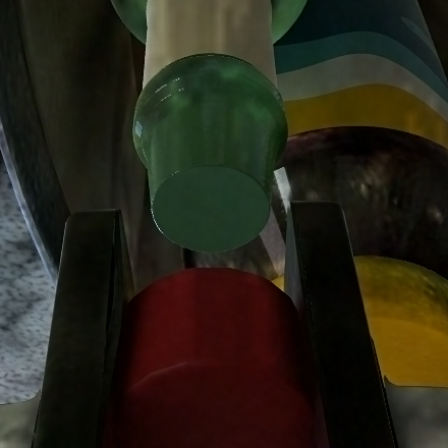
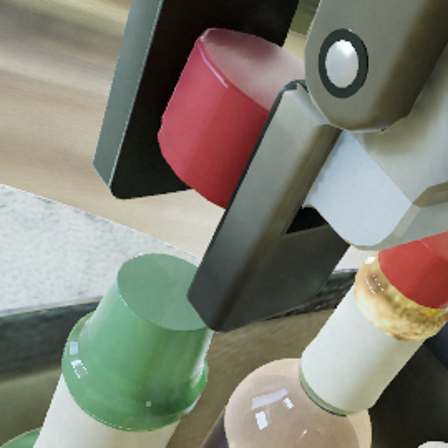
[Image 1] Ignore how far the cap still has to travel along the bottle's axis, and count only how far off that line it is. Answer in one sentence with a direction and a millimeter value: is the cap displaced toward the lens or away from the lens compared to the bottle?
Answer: It is displaced 1.9 mm toward the lens.
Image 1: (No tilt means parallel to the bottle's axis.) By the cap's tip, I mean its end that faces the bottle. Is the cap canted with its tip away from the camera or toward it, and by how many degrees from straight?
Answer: Tip away from the camera, 4°
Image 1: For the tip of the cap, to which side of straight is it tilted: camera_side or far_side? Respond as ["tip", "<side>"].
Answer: ["tip", "far_side"]
